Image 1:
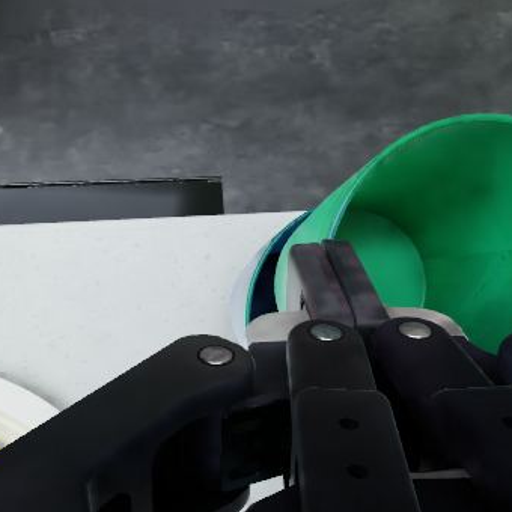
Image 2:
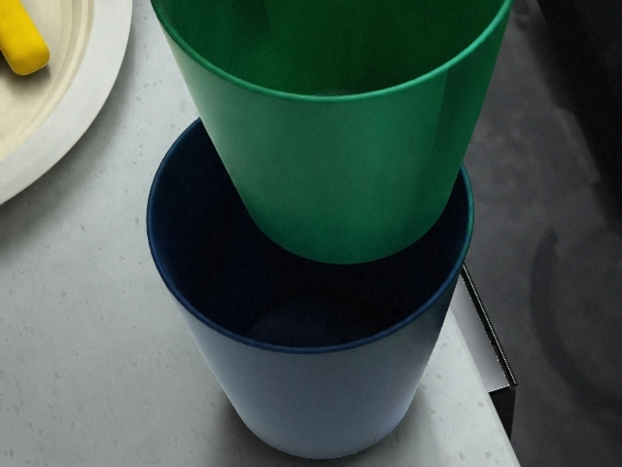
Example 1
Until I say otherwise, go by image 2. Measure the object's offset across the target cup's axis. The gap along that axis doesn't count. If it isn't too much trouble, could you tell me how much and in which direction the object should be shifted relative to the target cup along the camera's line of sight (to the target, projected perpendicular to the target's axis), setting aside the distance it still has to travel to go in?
7.4 mm toward the camera
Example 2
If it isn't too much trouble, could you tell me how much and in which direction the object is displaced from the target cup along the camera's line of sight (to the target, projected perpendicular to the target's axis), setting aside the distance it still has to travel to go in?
7.4 mm away from the camera
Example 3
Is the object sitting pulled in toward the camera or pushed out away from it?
Pushed out away from the camera, 7.4 mm.
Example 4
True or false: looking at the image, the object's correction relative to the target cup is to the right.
False
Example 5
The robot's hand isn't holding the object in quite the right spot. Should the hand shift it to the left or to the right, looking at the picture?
It should shift it to the left.
